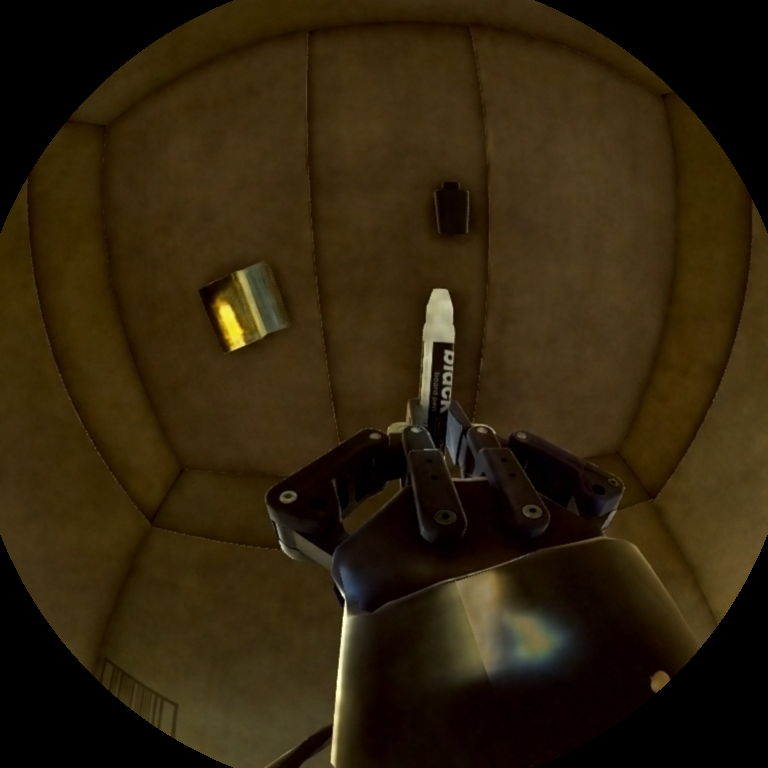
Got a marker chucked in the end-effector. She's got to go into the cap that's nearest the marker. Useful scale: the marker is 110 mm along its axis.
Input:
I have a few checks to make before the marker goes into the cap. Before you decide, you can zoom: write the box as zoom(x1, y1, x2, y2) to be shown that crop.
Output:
zoom(340, 210, 530, 400)
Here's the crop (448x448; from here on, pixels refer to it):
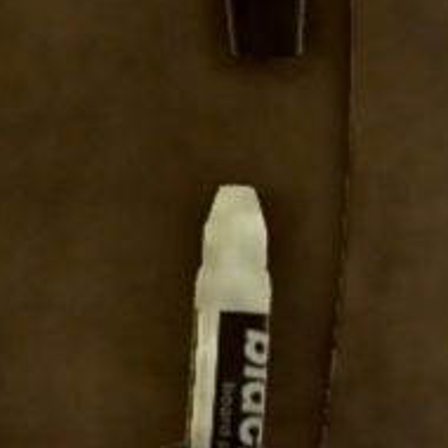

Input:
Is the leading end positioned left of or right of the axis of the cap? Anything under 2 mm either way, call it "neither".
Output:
left

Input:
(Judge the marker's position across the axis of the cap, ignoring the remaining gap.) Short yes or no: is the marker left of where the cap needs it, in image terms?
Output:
Yes

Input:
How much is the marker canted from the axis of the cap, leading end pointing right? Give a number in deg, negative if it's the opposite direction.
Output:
+1

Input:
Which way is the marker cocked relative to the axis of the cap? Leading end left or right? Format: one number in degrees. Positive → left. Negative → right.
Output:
-1

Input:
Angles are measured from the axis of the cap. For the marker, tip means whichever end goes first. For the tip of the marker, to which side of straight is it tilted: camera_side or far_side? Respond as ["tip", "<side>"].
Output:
["tip", "far_side"]

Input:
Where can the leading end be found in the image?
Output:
(237, 189)

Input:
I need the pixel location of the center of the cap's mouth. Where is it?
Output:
(266, 53)

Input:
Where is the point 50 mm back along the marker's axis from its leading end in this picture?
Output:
(226, 403)

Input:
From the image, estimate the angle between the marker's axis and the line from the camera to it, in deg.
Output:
79°

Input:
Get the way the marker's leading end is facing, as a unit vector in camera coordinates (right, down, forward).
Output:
[0.04, -0.99, -0.15]

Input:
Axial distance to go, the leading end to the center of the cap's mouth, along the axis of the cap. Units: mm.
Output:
32 mm

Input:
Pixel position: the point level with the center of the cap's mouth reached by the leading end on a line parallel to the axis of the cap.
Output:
(234, 52)

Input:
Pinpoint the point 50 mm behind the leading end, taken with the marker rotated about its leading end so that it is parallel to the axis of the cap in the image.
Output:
(234, 382)
